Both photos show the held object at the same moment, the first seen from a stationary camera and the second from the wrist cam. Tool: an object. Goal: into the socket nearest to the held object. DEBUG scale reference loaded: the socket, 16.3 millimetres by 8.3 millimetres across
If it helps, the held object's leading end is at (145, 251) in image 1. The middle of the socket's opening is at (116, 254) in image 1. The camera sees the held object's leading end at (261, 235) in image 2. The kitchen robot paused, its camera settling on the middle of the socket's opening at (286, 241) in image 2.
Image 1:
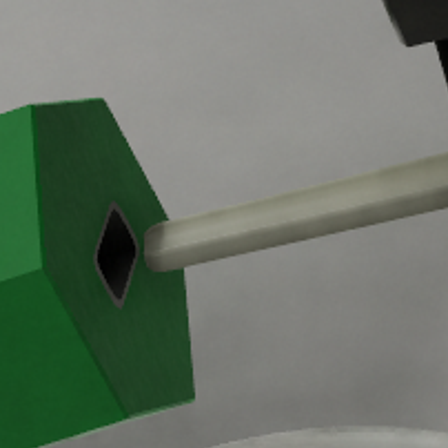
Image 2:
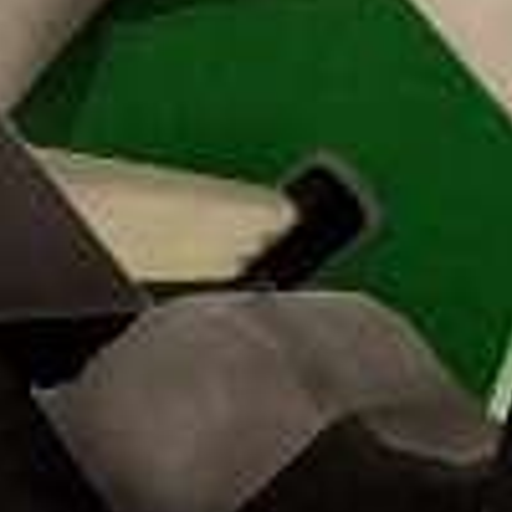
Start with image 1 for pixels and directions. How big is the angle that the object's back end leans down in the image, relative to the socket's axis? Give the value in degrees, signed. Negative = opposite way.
5
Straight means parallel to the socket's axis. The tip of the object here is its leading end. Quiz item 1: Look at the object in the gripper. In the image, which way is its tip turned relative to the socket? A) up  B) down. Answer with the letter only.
A
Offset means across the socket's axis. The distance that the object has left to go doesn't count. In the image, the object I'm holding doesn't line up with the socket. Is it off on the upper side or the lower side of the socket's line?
lower
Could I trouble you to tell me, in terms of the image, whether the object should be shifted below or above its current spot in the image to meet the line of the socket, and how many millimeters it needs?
Above, 0.9 mm
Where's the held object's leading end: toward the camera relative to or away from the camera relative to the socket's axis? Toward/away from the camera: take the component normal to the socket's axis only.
Away
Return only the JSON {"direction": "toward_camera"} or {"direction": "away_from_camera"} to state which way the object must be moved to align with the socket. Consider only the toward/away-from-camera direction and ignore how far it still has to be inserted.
{"direction": "toward_camera"}
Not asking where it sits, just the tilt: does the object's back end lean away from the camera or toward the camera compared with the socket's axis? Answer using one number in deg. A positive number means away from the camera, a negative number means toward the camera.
14
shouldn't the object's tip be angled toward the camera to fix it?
no
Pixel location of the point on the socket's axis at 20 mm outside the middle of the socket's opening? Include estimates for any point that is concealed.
(234, 215)
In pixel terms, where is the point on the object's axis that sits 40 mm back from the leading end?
(403, 189)
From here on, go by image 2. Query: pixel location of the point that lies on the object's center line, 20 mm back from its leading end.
(147, 226)
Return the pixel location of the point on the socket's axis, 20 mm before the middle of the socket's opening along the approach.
(233, 239)
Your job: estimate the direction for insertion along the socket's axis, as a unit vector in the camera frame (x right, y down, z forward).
[0.18, -0.04, 0.98]
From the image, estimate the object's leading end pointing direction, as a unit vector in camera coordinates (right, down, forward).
[0.42, -0.01, 0.91]
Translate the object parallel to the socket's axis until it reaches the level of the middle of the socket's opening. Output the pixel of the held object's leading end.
(272, 235)
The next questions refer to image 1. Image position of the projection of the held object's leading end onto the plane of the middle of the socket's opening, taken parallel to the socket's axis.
(121, 258)
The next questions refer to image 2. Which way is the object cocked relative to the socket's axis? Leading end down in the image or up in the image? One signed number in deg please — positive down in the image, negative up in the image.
1
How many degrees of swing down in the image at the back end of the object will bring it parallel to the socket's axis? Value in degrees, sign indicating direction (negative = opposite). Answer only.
1
